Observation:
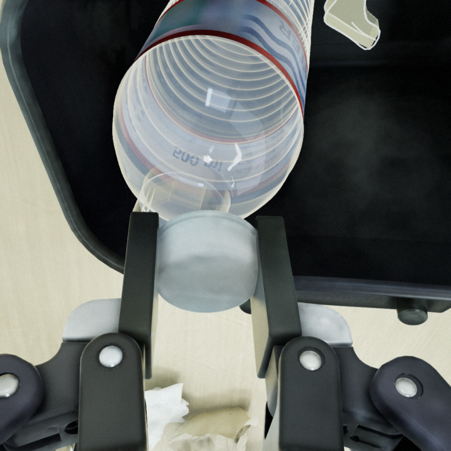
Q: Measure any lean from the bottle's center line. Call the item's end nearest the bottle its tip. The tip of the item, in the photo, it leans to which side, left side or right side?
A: left
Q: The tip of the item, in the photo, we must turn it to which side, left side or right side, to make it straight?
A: right
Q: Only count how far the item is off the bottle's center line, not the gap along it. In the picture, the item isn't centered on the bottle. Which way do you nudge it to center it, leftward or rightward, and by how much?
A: Leftward, 9.3 mm
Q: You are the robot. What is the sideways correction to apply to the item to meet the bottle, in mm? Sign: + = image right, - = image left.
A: -9.3 mm
